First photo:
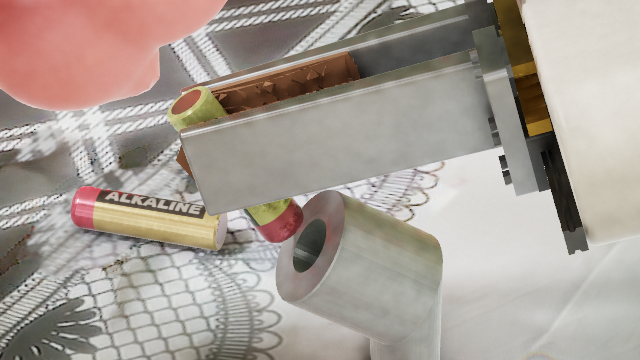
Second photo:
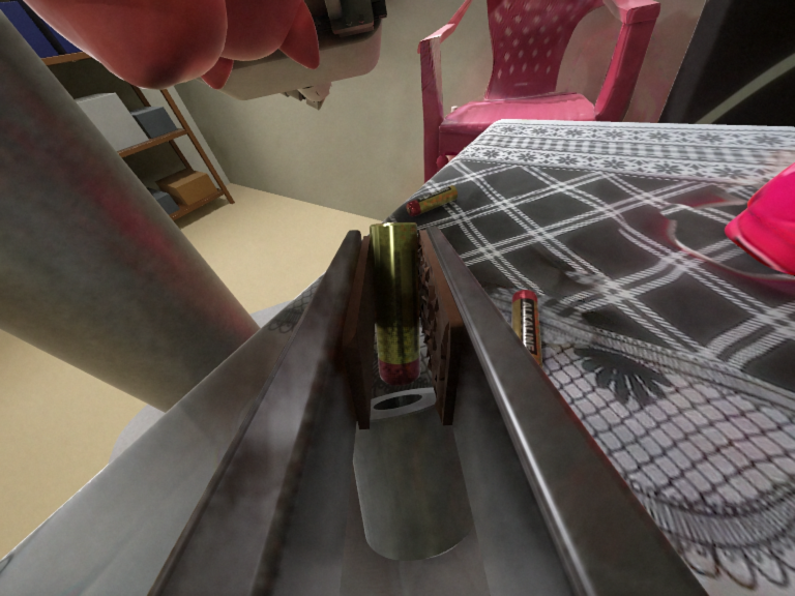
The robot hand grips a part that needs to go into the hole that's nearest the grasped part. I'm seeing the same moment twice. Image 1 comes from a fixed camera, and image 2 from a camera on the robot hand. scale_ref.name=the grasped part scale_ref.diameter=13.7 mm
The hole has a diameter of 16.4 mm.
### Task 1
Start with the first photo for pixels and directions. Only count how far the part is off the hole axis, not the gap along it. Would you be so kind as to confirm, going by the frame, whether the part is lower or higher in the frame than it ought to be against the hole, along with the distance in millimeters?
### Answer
Higher, 1 mm
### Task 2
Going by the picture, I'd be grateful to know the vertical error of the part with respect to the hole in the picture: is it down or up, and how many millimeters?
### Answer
Up, 1 mm
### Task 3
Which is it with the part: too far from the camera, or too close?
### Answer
Too far from the camera, 2 mm.
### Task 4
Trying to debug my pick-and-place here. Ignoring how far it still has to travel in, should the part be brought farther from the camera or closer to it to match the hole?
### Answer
Closer
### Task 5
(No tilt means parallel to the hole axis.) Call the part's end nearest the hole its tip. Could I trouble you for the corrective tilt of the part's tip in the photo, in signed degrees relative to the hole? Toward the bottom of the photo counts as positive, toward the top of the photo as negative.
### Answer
-24.4°
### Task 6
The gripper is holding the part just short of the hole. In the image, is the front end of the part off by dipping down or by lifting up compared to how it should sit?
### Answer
down
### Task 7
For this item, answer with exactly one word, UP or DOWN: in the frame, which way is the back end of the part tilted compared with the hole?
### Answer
UP
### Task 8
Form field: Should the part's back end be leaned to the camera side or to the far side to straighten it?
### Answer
The back end should be leaned 3.8° to the far side.
